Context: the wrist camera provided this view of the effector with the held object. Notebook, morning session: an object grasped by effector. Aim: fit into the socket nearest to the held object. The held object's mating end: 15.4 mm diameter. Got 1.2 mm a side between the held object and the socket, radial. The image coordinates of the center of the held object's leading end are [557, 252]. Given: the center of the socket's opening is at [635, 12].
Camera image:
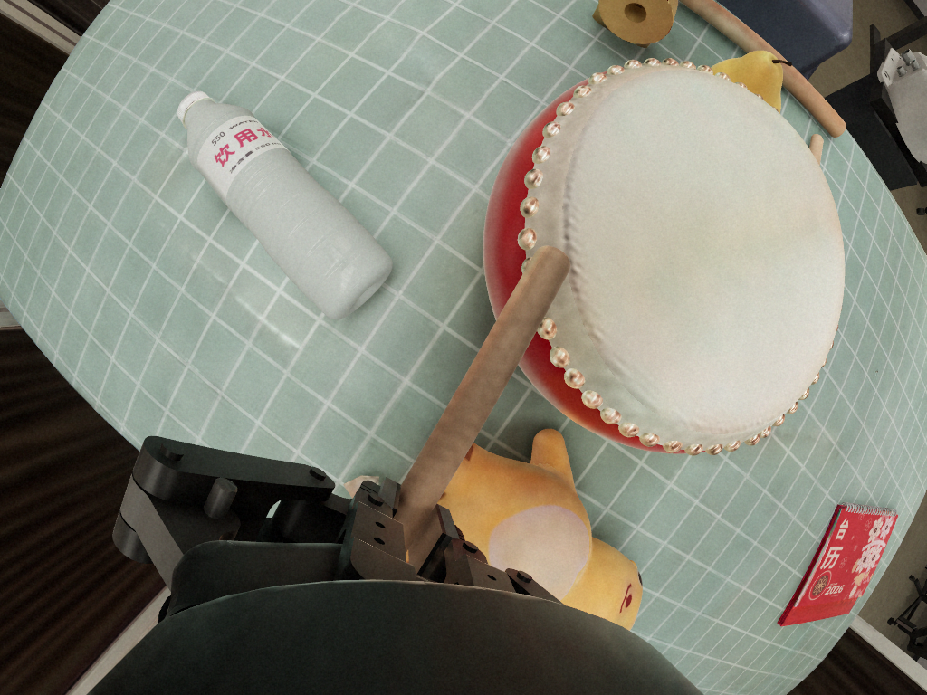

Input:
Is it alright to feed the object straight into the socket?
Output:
No. Tilt the object's rear end 4 deg right and 9 deg towards the camera, pivoting on its leading end. Shift the object 15 mm left and 6 mm away from the camera. Then slide it straight in.
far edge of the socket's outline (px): [631, 21]
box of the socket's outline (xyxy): [624, 2, 646, 22]
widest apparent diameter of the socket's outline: 23 px
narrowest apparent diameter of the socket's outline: 18 px
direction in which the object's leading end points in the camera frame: [0.50, -0.86, 0.07]
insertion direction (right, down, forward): [0.44, -0.87, 0.24]
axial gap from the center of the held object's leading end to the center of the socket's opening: 243 mm
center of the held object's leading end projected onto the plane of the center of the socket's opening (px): [655, 14]
